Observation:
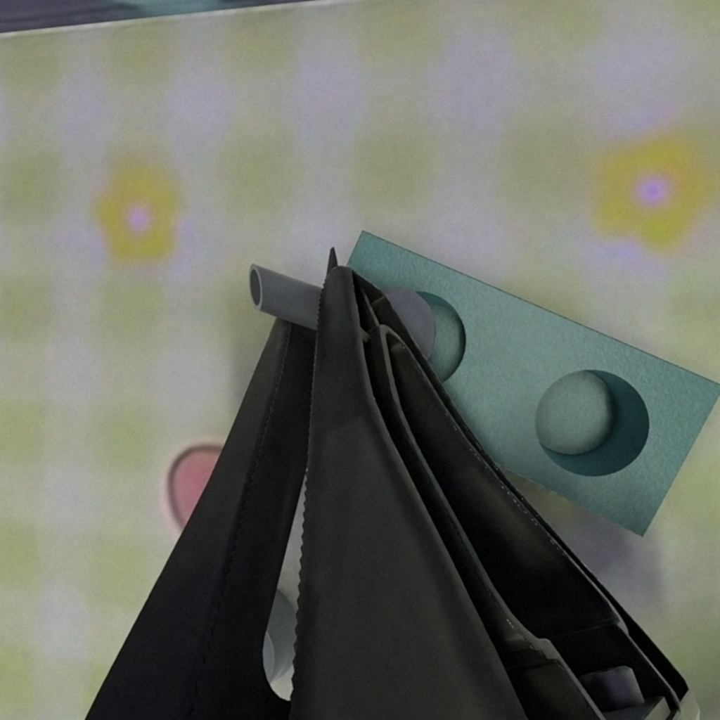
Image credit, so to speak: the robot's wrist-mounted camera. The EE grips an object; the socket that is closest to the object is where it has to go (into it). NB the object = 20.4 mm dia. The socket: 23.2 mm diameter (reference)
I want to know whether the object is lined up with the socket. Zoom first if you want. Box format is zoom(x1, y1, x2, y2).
zoom(120, 120, 510, 510)
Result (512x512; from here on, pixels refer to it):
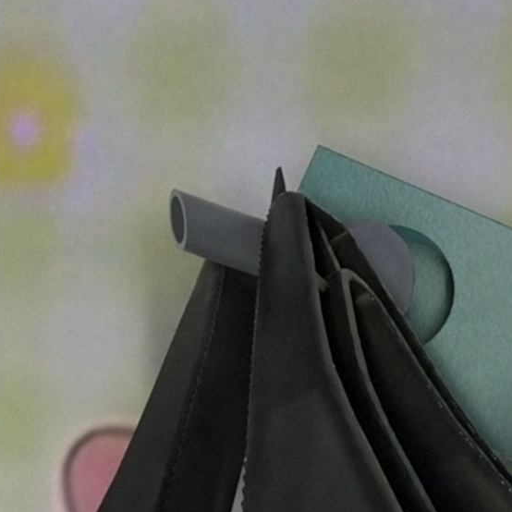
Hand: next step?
Swing the object's tail end 16 degrees right and 6 degrees down in the image, pivoting on its leading end. Move the object 3.9 mm right and 1.2 mm down in the image. Then slide it straight in.
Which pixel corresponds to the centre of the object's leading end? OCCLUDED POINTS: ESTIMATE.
(357, 280)
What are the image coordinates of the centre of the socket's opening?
(388, 290)
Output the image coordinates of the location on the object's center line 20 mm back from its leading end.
(296, 260)
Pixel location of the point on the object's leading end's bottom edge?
(354, 342)
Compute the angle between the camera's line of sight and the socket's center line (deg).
7
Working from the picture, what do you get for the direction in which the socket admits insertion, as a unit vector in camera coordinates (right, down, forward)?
[0.23, 0.00, 0.97]
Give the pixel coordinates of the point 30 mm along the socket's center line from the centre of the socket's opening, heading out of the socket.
(360, 281)
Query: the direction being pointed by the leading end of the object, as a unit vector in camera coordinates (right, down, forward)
[0.49, 0.10, 0.87]
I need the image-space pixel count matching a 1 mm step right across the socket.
5.6
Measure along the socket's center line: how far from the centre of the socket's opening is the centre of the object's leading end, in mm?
Can't tell exactly from nearly end-on: about 2 to 15 mm. A look from the side would settle it.
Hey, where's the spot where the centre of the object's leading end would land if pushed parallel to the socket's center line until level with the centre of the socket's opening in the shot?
(366, 283)
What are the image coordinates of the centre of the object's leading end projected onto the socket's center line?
(381, 287)
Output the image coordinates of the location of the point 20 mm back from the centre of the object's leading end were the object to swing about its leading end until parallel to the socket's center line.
(333, 273)
